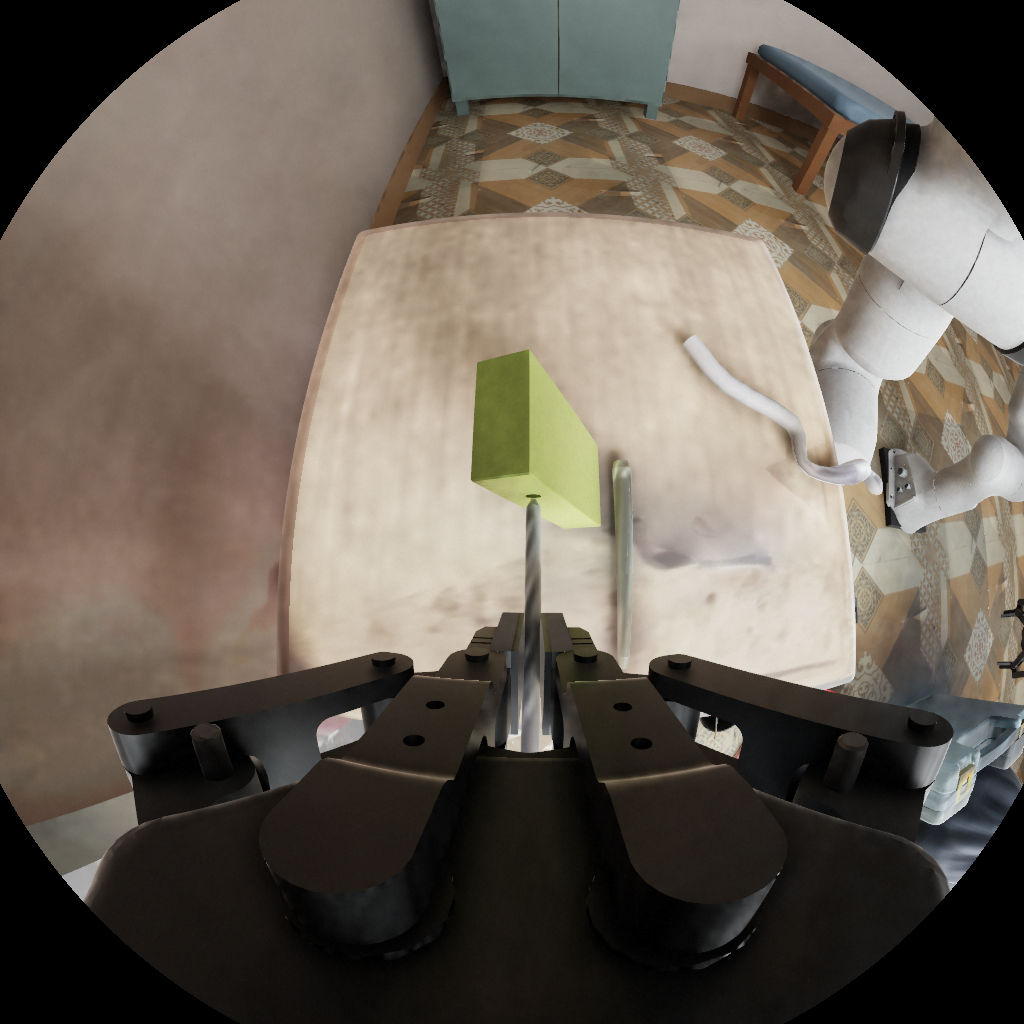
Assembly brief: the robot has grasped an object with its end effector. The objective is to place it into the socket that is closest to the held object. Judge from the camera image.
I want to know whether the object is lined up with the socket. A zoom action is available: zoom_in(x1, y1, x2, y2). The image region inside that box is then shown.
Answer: zoom_in(490, 470, 590, 570)
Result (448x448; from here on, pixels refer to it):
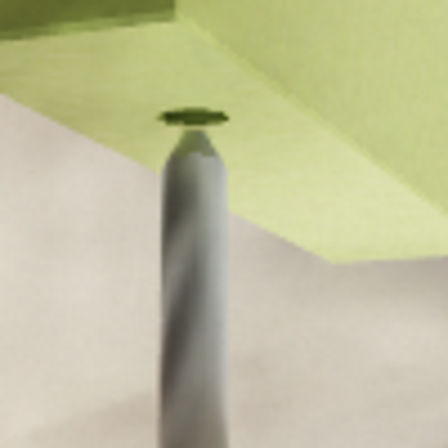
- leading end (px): [194, 134]
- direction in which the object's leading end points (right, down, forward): [0.03, -0.90, 0.44]
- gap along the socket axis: 0.13 cm
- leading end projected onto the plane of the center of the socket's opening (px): [194, 118]
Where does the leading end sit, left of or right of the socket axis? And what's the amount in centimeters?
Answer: 0.01 cm right
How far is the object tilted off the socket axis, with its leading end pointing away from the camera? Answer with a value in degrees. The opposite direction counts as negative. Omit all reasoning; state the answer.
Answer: +14.6
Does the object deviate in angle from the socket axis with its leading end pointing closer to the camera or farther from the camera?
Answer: farther
